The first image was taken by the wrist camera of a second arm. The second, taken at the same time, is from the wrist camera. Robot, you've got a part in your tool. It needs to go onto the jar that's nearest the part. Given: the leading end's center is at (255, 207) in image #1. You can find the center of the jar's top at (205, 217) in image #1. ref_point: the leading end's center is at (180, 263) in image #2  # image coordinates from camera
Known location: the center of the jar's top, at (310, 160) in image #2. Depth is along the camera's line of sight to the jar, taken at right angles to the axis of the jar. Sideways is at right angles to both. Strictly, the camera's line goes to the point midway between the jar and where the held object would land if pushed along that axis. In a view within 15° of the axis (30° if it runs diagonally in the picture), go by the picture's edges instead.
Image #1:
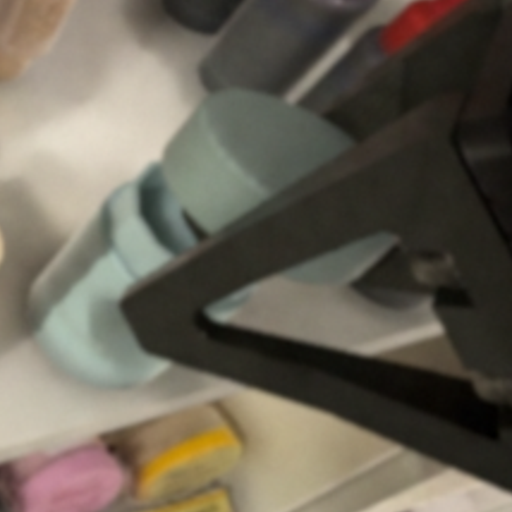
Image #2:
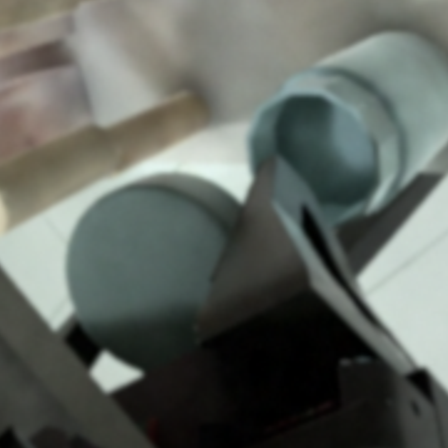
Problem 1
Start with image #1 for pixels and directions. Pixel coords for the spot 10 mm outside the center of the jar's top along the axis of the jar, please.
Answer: (225, 196)

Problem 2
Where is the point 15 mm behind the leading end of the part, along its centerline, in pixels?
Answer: (301, 159)

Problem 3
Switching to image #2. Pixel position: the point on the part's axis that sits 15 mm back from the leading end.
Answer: (153, 284)

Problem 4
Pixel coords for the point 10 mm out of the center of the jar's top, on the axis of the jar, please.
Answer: (291, 174)

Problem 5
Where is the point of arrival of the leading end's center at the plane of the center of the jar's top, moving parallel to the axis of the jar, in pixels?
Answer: (256, 207)

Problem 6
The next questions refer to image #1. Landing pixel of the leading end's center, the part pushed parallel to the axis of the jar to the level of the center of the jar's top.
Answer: (178, 279)

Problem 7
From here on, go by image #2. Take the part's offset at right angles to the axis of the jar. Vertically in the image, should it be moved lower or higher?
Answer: Higher

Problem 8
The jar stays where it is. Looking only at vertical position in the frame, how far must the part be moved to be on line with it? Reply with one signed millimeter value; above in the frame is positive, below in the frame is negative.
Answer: +2 mm

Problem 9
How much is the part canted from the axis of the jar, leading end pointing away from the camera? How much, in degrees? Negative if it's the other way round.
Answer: 16

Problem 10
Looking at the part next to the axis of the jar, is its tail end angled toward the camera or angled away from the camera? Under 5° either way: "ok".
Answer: toward

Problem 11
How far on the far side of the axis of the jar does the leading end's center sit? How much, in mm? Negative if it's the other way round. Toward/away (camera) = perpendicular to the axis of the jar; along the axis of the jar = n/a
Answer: 21
